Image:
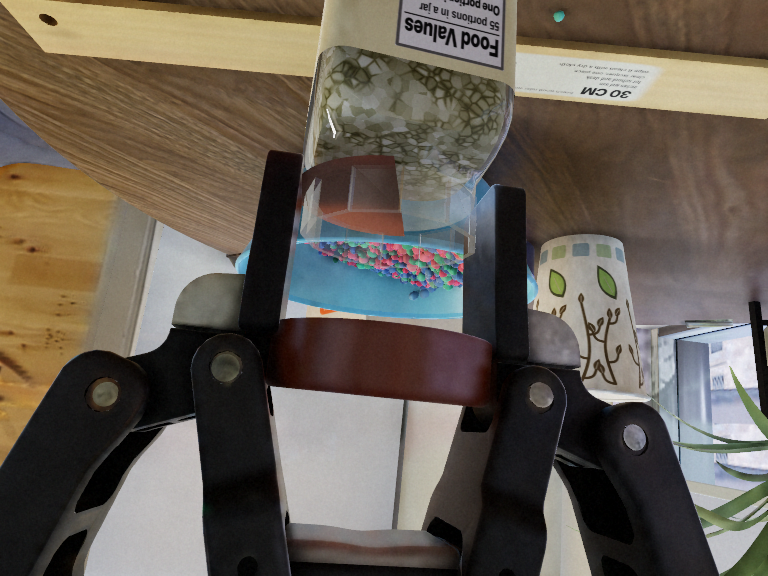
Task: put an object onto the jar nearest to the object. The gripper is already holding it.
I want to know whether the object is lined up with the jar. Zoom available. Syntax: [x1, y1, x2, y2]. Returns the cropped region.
[260, 120, 570, 430]
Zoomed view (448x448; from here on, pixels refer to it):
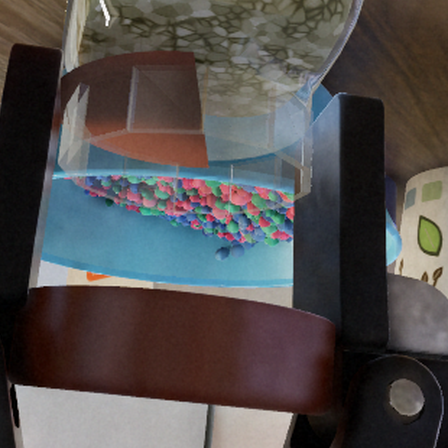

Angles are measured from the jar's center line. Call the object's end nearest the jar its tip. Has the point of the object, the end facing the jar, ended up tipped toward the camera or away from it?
Toward the camera

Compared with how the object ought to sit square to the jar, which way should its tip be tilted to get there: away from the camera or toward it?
Away from the camera

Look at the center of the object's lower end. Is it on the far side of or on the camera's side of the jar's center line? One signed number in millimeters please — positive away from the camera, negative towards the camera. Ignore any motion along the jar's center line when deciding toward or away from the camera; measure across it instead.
-3

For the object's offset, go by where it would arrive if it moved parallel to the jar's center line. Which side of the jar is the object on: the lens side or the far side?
the lens side

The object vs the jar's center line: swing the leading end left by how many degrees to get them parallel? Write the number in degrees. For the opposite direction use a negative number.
1
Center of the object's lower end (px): (175,312)
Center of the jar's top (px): (186,178)
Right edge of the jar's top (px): (312,189)
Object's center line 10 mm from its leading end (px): (168,383)
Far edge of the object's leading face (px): (173,327)
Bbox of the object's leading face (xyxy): [16, 284, 335, 332]
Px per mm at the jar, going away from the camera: 2.1
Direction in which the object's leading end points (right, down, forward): [0.09, -0.97, 0.21]
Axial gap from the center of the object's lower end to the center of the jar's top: 21 mm
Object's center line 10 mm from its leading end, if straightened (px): (168,383)
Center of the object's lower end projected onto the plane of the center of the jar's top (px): (187,170)
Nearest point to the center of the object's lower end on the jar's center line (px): (174,315)
